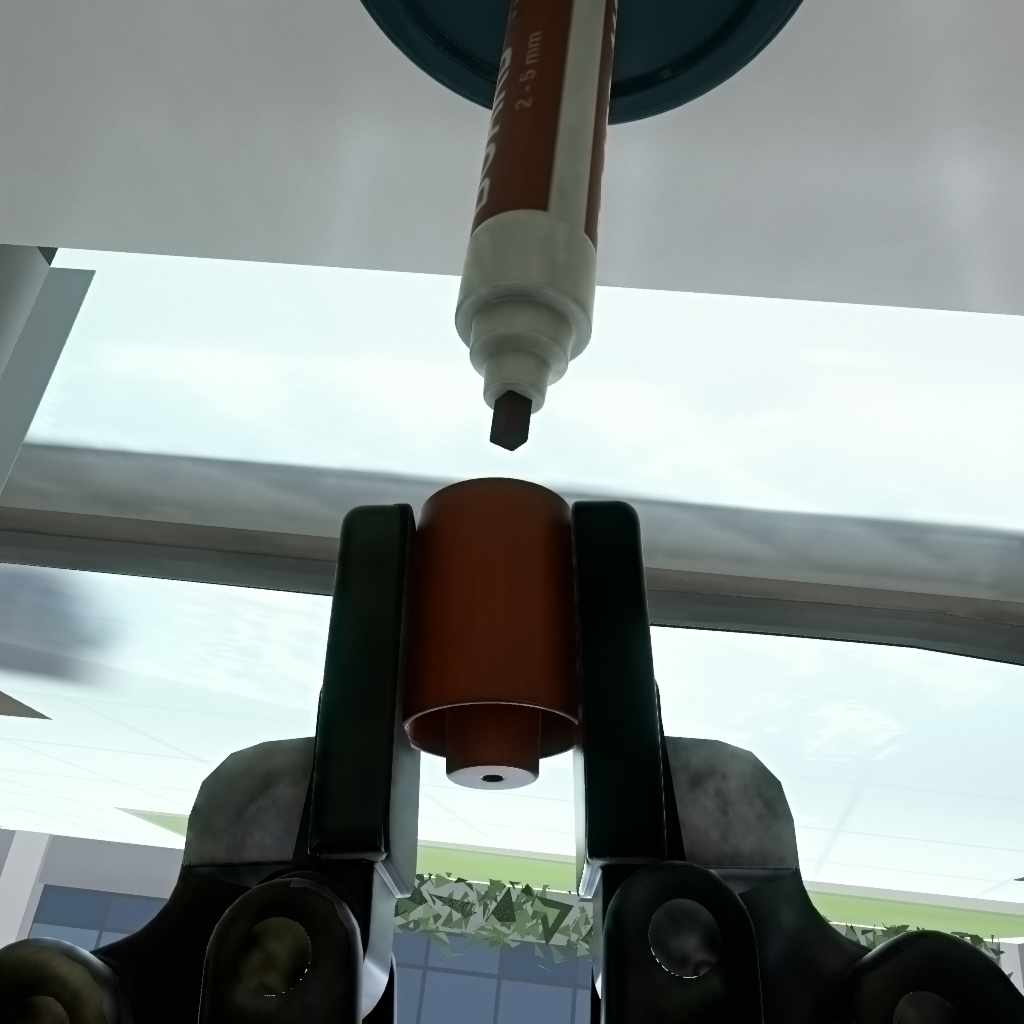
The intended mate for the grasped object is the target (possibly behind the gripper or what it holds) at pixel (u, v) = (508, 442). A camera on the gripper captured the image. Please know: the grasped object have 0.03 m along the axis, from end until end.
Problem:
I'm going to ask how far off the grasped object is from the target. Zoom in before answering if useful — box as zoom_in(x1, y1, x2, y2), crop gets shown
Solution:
zoom_in(260, 420, 750, 910)
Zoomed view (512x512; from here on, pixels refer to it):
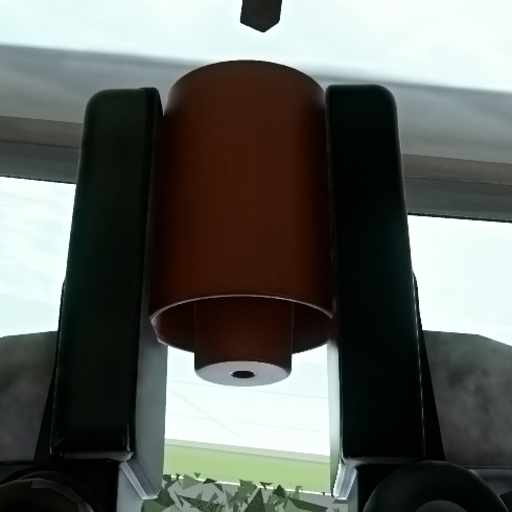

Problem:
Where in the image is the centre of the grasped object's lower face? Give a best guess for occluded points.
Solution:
(247,104)

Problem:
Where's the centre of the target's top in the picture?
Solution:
(259,23)

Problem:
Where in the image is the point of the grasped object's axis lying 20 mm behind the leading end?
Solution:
(244,272)

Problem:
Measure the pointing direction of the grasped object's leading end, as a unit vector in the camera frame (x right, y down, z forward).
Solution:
[0.00, -0.84, 0.54]

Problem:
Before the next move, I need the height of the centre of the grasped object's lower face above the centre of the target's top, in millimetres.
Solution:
9.8

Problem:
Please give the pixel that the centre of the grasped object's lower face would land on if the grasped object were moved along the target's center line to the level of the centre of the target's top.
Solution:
(256,29)

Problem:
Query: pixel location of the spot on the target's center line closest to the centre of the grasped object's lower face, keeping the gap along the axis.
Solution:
(249,98)

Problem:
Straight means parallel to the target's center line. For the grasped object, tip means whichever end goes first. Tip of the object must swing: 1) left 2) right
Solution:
2

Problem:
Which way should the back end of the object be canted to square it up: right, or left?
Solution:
It should be canted left.

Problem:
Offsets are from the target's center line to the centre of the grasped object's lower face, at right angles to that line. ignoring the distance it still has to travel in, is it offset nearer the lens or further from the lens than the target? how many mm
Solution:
further from the lens, 1.5 mm

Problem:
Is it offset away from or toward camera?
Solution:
Away

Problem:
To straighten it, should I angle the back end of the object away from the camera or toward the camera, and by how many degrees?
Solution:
Away from the camera, 5 degrees

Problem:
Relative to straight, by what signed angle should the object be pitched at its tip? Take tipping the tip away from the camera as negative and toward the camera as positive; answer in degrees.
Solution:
+5°

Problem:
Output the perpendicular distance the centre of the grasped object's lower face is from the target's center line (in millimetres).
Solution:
1.5
